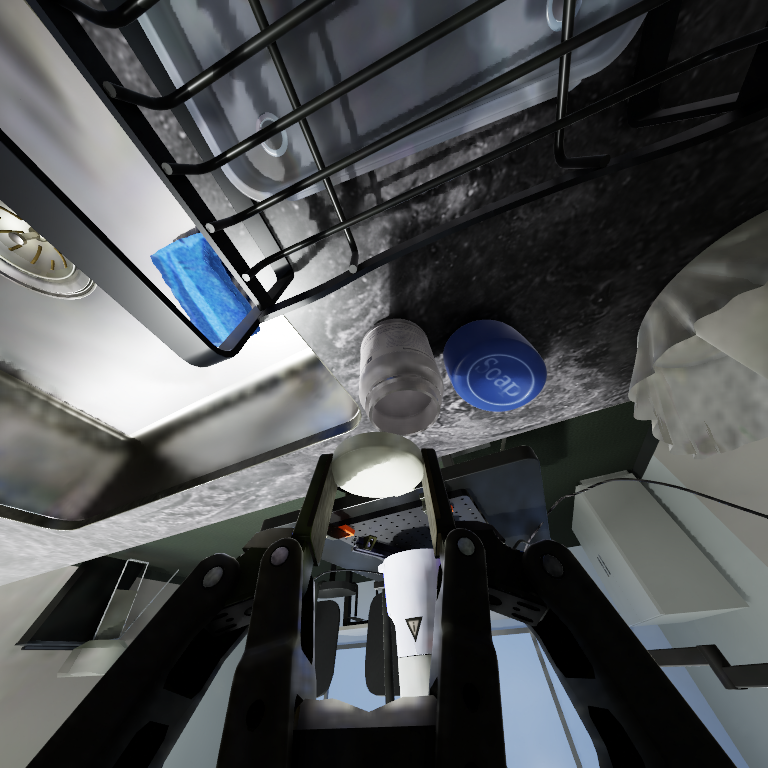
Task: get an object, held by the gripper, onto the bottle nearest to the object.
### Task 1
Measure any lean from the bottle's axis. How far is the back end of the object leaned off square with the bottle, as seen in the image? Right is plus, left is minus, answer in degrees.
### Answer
-2°
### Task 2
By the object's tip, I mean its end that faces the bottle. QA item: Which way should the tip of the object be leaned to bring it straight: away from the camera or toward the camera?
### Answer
The tip should be leaned 2° toward the camera.
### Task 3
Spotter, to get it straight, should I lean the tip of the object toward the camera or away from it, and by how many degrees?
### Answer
Toward the camera, 2°
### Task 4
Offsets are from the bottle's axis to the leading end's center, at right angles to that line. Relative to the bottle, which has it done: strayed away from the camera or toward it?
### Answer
away
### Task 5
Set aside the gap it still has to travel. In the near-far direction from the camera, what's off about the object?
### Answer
It's too far from the camera.
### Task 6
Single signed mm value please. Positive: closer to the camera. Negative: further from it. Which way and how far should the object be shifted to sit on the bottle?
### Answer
9
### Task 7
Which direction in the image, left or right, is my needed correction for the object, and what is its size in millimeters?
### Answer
Right, 15 mm
